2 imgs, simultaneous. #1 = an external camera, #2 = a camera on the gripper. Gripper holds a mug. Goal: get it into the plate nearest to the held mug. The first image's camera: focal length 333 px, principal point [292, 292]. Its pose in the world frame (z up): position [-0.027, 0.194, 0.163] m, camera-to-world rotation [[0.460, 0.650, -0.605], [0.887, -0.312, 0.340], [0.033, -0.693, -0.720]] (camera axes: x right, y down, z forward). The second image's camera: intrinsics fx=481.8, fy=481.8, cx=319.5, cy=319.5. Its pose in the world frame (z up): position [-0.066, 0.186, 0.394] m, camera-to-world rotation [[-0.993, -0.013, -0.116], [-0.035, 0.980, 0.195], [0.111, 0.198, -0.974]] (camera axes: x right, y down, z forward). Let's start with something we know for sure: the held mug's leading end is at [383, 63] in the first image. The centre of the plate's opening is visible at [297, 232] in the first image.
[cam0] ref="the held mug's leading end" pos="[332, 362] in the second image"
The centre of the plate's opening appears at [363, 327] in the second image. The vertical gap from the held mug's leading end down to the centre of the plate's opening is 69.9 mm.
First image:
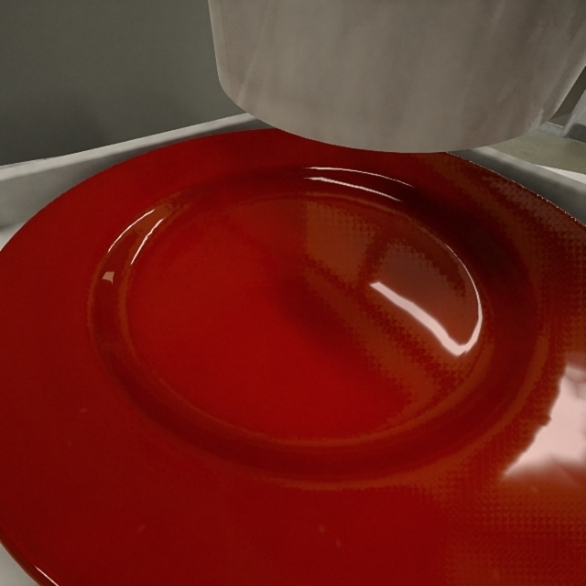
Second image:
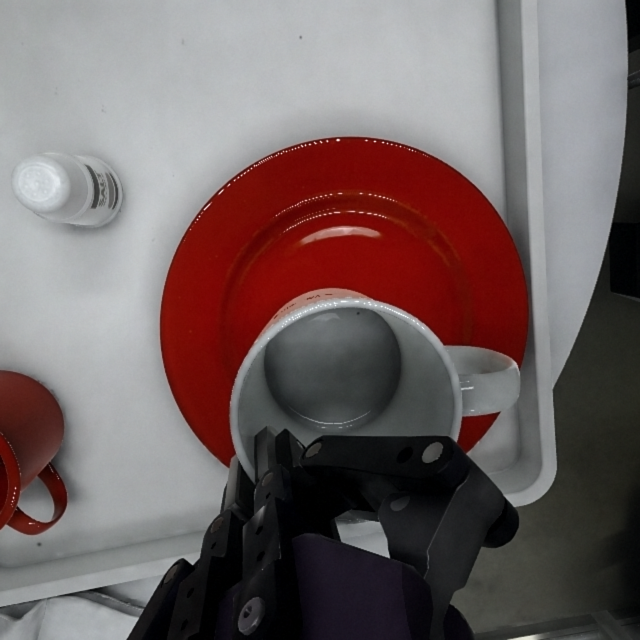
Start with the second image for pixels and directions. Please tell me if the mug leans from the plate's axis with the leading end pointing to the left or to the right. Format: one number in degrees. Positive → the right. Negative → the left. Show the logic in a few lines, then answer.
Leading end at [332, 362]
50 mm back along its center line: [337, 384]
If it were straight, that would be at [347, 394]
The difference has a component of 9.9 px to the left
At about 2.24 px/mm, that's 9.9 / 2.24 = 4.4 mm
Its rear end leans asin(4.4 / 50) = 5° that way, so its leading end points to the right
Answer: 5
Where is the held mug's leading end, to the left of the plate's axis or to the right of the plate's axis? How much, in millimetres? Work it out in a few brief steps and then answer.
Leading end at [332, 362], plate at [363, 327]
Gap along the axis ≈ 69.9 mm
Pushed straight in, it lands at [318, 333]
Its miss has a component of 44.6 px to the left
Scale that way ≈ 1.44 px/mm
Offset = 44.6 / 1.44 = 31.0 mm
Answer: 31.0 mm left
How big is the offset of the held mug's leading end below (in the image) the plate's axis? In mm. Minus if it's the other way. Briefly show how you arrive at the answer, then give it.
Leading end at [332, 362], plate at [363, 327]
Gap along the axis ≈ 69.9 mm
Pushed straight in, it lands at [318, 333]
Its miss has a component of 4.7 px toward the bottom of the picture
Scale that way ≈ 1.42 px/mm
Offset = 4.7 / 1.42 = 3.3 mm
Answer: 3.3
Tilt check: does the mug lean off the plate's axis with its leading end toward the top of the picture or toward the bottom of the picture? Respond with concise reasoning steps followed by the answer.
Leading end at [332, 362]
50 mm back along its center line: [337, 384]
If it were straight, that would be at [347, 394]
The difference has a component of 10.3 px toward the top of the picture
At about 2.15 px/mm, that's 10.3 / 2.15 = 4.8 mm
Its rear end leans asin(4.8 / 50) = 6° that way, so its leading end points toward the bottom of the picture
Answer: down
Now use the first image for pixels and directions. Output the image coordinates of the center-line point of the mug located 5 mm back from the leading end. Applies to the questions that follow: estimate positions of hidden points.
[387, 38]
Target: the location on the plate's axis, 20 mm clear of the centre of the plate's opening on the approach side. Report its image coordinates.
[299, 192]
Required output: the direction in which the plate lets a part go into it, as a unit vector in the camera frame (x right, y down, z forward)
[-0.03, 0.69, 0.72]
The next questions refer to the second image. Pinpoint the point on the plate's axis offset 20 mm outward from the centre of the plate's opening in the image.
[369, 334]
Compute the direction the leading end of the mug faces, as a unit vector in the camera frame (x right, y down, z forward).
[-0.02, -0.10, 0.99]
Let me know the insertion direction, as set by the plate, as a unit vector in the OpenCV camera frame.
[-0.11, -0.20, 0.97]
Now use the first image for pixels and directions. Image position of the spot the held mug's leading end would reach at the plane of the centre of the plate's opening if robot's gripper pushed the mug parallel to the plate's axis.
[343, 271]
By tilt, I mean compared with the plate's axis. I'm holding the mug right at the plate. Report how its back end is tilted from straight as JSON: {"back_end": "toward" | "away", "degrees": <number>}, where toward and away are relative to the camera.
{"back_end": "toward", "degrees": 7}
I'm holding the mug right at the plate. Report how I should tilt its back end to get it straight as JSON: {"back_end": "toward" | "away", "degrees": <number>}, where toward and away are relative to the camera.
{"back_end": "away", "degrees": 7}
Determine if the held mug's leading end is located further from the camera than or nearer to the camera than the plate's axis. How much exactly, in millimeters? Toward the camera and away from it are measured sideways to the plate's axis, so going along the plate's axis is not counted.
22.9 mm nearer
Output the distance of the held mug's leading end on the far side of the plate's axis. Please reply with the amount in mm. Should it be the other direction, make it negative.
-22.9
